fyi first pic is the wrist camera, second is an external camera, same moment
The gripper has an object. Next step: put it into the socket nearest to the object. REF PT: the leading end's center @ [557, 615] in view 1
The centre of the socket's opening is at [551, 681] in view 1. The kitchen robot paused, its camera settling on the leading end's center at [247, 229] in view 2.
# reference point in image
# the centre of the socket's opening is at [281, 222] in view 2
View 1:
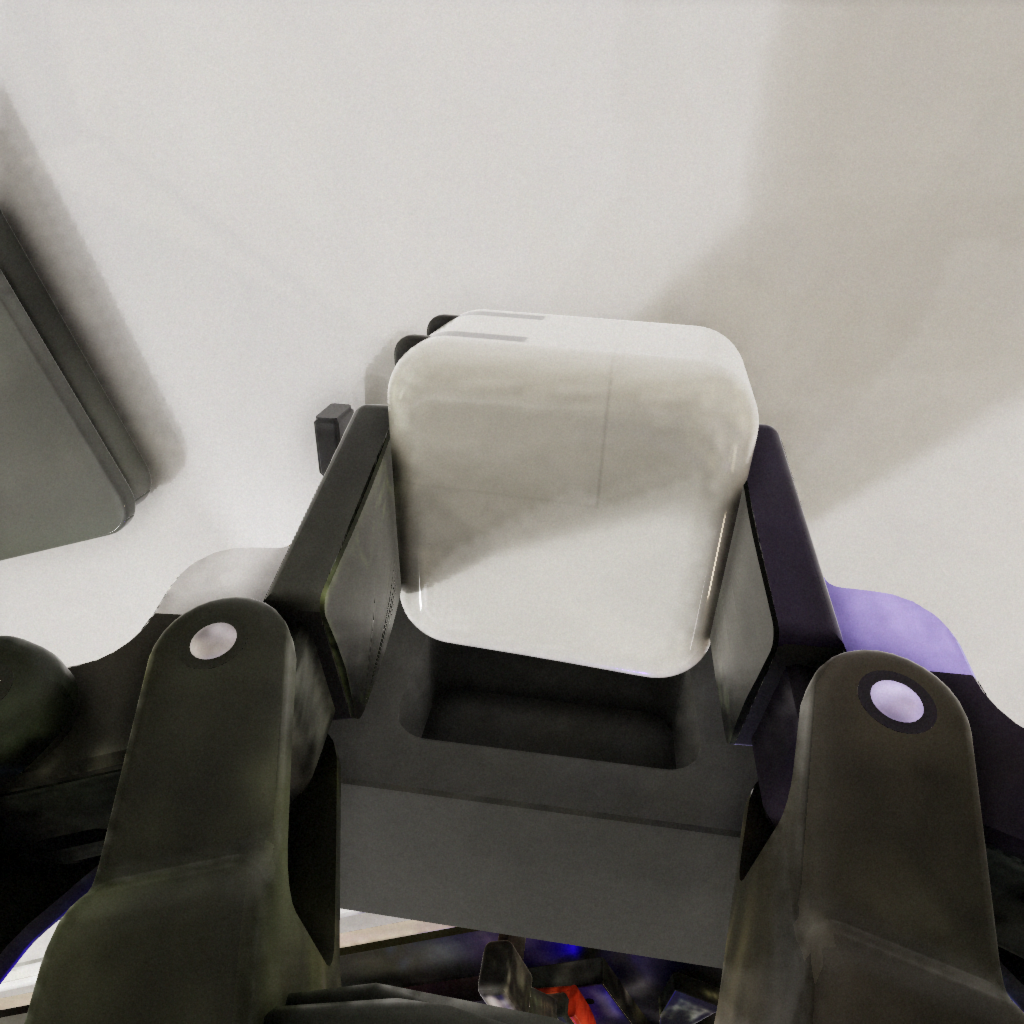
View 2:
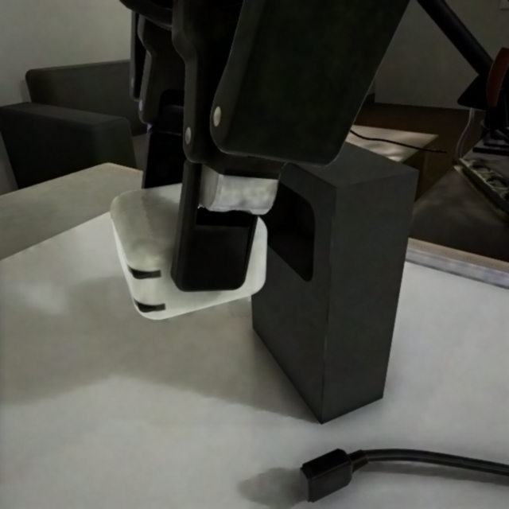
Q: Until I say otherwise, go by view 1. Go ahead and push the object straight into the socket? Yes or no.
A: No. Roll the object 5 deg counterclockwise, as seen from its tail end. Then push it straight in.
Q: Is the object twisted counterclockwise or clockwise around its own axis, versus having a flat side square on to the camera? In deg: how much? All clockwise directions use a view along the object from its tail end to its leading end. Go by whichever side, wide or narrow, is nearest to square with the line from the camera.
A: 7 deg clockwise
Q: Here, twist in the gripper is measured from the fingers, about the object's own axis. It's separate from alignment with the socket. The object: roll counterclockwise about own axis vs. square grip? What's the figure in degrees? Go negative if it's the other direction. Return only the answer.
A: -7
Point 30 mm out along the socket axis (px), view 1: [562, 528]
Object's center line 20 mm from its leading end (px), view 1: [565, 505]
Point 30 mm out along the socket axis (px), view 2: [205, 239]
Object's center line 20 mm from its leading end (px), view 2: [194, 241]
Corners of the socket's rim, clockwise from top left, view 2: [253, 164], [315, 205], [312, 288], [256, 233]
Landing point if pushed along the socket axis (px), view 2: [280, 222]
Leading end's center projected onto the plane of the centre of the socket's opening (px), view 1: [552, 681]
